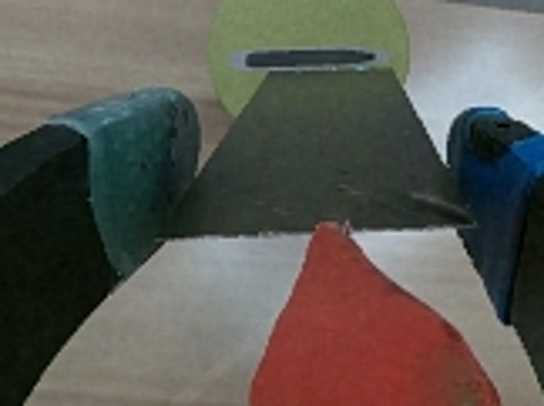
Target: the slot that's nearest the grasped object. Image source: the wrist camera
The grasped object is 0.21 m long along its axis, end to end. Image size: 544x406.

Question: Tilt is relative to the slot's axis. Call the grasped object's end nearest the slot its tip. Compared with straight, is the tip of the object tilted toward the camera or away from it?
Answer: The tip is tilted 8° away from the camera.
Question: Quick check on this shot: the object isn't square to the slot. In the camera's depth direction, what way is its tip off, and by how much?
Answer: Away from the camera, 8°
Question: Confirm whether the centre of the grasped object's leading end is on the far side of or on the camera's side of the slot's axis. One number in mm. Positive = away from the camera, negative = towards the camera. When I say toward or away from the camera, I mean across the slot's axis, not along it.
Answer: -0.9
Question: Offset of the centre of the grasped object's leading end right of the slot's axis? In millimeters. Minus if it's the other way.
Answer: 7.6
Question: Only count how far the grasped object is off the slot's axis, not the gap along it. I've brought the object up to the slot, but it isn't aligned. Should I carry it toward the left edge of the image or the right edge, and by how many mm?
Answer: The left edge, 7.6 mm
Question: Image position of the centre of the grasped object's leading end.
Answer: (331, 70)
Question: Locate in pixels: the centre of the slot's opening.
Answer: (310, 58)
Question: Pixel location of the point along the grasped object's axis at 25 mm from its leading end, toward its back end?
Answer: (332, 81)
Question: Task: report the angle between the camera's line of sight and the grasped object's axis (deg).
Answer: 8
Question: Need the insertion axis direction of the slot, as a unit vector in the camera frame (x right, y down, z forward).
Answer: [-0.11, -0.30, 0.95]
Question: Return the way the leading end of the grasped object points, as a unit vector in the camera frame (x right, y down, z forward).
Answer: [-0.11, -0.16, 0.98]
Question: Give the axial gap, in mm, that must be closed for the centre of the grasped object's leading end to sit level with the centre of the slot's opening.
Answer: Can't tell exactly from this far: about 16 to 43 mm. A closer look would settle it.
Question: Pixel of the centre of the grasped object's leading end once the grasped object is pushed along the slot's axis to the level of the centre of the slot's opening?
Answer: (330, 55)
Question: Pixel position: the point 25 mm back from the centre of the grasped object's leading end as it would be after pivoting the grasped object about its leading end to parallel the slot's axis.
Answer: (332, 91)
